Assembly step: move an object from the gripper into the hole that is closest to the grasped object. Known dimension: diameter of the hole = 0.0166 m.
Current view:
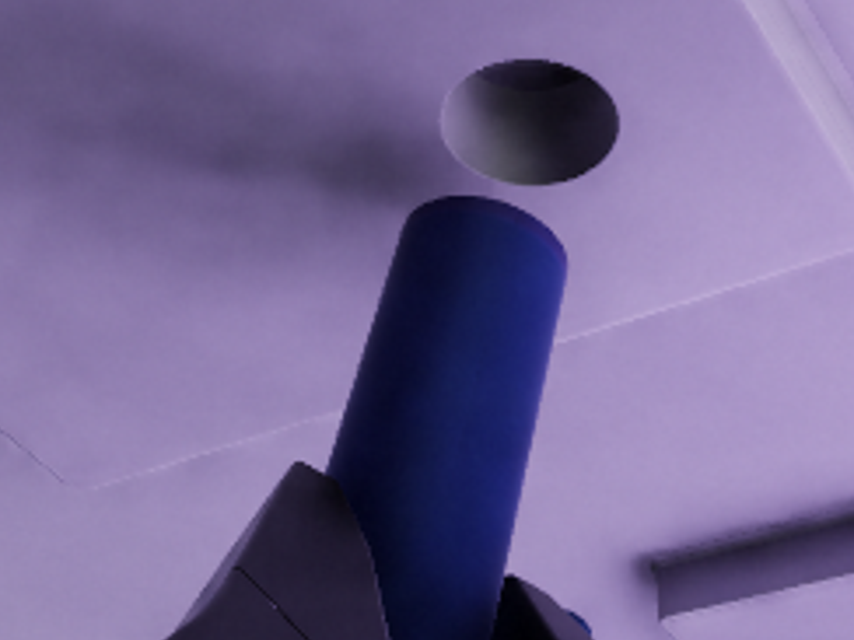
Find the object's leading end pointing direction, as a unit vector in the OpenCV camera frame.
[0.25, -0.64, 0.73]
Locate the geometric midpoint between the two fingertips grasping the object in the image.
(407, 564)
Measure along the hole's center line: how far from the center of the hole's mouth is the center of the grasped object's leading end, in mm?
10.2 mm
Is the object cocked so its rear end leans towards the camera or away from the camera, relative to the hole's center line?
Away
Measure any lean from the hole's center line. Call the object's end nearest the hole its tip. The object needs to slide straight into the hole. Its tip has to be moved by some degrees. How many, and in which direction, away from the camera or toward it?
2 degrees, away from the camera.
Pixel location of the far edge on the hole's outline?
(526, 186)
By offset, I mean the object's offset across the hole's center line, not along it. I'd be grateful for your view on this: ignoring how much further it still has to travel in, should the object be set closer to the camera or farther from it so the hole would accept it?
closer
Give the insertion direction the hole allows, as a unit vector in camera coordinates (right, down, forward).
[0.08, -0.63, 0.77]
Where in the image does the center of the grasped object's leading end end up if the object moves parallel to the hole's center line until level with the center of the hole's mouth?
(488, 170)
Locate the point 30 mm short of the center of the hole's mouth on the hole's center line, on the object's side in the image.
(525, 386)
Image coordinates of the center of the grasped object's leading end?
(484, 249)
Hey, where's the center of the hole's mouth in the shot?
(529, 125)
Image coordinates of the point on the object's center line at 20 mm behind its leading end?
(436, 432)
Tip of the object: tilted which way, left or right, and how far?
10° to the right
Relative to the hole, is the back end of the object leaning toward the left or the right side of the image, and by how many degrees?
Toward the left side, 10 degrees
